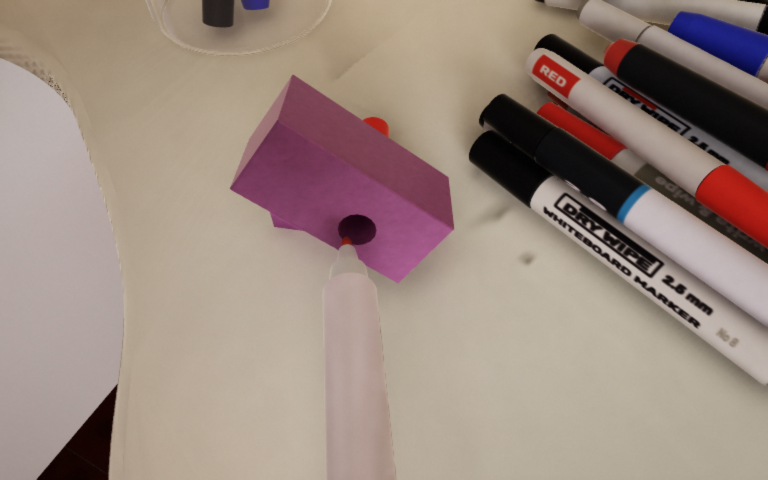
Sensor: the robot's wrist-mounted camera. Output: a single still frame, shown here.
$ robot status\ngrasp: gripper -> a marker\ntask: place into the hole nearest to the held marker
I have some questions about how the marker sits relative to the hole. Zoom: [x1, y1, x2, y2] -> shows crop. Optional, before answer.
[280, 170, 420, 310]
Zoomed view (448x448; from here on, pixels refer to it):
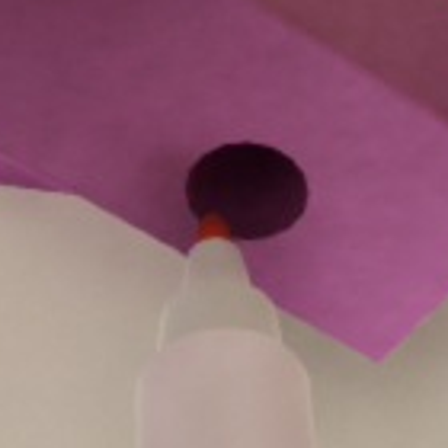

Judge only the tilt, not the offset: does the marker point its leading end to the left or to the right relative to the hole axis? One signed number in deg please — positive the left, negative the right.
6

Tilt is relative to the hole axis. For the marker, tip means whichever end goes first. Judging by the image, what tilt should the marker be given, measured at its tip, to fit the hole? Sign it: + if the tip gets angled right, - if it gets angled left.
6°

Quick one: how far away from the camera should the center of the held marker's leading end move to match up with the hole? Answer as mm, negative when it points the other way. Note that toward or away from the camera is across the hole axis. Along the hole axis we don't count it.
-1

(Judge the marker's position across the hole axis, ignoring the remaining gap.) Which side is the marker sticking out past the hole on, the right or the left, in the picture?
left

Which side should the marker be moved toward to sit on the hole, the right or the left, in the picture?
right

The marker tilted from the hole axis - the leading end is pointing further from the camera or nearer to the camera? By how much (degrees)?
1° nearer

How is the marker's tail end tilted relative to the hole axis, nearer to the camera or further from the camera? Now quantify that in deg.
1° further
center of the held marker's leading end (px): (212, 217)
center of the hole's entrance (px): (246, 192)
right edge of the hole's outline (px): (308, 198)
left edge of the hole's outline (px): (184, 185)
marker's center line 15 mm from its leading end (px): (218, 323)
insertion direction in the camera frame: [0.02, -0.62, 0.78]
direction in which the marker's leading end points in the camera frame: [-0.09, -0.64, 0.76]
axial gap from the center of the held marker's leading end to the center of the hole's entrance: 4 mm
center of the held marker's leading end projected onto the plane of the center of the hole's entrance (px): (214, 193)
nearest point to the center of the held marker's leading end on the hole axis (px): (244, 215)
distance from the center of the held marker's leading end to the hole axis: 3 mm
